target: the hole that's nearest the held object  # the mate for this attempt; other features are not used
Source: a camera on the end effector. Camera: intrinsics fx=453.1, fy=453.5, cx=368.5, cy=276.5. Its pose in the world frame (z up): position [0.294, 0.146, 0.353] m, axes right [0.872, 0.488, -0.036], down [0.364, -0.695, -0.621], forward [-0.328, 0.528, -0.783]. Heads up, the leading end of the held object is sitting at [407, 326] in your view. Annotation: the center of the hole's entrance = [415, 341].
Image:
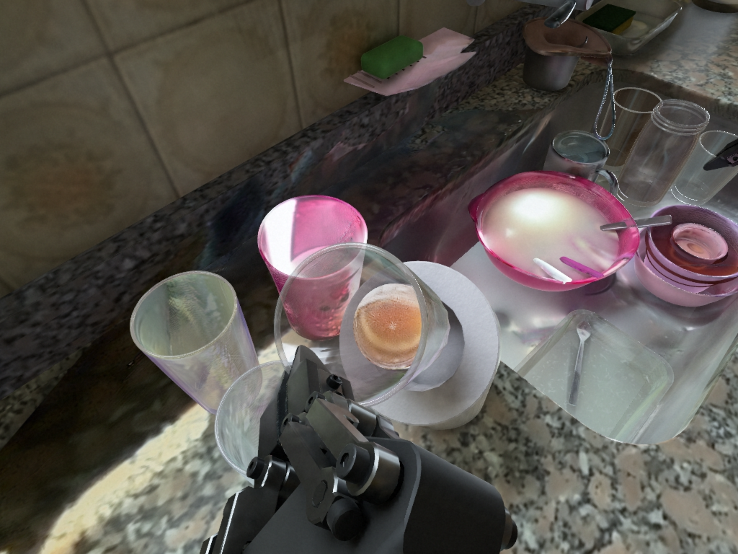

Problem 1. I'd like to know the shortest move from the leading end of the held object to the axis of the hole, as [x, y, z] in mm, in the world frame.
[5.0, -6.0, -4.0]
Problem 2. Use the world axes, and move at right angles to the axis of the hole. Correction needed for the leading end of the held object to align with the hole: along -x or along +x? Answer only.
+x
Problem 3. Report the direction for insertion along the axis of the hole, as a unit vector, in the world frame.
[0.00, 0.56, -0.83]
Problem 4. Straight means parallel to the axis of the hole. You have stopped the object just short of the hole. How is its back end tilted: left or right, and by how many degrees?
Left, 2°
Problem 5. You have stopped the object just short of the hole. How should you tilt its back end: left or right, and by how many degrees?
Right, 2°
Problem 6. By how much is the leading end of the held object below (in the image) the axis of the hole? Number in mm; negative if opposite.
-8.6
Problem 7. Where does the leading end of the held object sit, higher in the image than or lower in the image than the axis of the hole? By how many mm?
higher, 8.6 mm
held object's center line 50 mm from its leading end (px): [380, 325]
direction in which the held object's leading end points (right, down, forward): [0.34, 0.11, 0.93]
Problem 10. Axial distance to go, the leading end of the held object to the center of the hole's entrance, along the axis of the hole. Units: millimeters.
Unclear when looking along the axis: roughly 3 to 32 mm. A look from the side would settle it.
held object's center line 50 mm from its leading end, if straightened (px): [384, 324]
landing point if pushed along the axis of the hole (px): [412, 327]
